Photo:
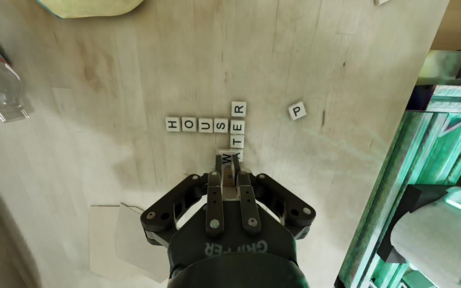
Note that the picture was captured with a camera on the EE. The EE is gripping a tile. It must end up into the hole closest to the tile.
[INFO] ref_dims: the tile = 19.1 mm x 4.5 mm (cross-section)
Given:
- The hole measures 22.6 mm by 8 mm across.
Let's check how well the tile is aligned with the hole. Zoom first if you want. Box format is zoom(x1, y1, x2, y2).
zoom(180, 110, 280, 210)
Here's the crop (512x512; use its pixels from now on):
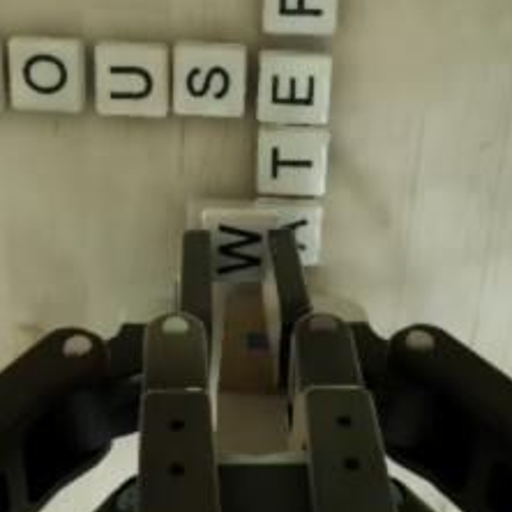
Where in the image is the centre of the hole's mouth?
[287, 342]
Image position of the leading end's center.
[238, 279]
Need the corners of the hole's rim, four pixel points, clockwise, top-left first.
[245, 333], [328, 336], [331, 352], [244, 348]
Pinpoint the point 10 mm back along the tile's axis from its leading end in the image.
[239, 244]
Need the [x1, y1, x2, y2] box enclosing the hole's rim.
[244, 333, 331, 352]
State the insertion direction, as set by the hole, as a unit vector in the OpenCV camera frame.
[-0.04, 0.95, 0.31]
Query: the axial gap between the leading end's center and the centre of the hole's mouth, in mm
17
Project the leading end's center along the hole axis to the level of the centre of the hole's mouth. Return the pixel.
[236, 336]
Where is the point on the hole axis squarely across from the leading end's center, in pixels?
[291, 284]
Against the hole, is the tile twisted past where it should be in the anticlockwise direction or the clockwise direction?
anticlockwise
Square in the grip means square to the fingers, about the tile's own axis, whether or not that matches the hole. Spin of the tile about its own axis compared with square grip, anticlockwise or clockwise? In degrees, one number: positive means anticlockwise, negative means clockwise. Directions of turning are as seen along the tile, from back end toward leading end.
0.8
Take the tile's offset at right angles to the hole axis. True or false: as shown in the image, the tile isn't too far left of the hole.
False
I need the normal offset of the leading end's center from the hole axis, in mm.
14
